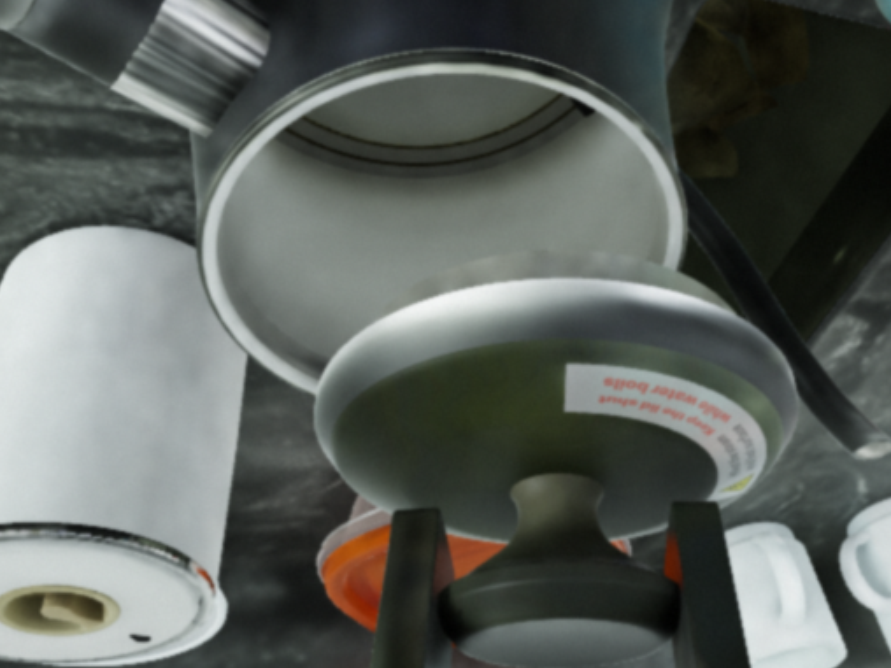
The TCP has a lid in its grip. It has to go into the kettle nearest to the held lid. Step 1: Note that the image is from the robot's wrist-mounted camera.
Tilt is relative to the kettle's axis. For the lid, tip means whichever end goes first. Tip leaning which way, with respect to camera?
Toward the camera.

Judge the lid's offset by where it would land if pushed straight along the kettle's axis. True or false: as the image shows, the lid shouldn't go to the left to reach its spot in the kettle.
False

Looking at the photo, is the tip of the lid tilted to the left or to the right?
To the right.

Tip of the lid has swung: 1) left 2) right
2

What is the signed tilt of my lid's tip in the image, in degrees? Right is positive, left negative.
8°

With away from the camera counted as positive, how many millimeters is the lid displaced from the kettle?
20 mm

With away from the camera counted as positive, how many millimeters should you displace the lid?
-20 mm

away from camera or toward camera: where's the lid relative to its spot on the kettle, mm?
away from camera, 20 mm
